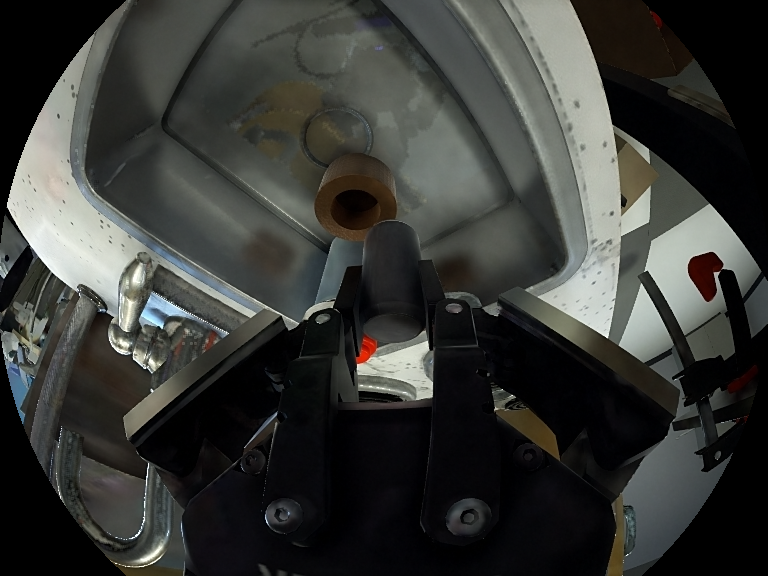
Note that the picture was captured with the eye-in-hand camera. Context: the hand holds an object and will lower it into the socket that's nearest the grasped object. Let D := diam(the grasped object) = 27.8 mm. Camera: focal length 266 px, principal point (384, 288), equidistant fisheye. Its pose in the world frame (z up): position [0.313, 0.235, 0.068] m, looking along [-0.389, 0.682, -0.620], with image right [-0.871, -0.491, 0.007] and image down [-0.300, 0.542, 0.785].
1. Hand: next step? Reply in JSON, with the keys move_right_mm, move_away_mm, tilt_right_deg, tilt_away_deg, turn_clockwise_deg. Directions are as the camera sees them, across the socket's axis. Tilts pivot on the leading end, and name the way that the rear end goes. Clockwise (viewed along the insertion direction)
{"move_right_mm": -20.2, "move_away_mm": -1.9, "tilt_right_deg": 1, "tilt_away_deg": 1, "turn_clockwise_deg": 0}
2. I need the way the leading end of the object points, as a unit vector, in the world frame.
[-0.03, 0.01, -1.00]
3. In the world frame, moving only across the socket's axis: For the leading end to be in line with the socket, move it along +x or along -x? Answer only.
+x
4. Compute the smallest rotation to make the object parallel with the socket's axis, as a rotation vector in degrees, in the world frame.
[-1, -2, 0]
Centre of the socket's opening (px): (355, 210)
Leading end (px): (391, 237)
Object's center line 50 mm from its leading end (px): (392, 320)
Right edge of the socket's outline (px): (380, 211)
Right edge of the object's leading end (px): (415, 239)
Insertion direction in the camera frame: [-0.01, -0.78, 0.62]
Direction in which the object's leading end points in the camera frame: [0.01, -0.77, 0.64]
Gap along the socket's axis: 20 mm
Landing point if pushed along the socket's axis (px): (390, 215)
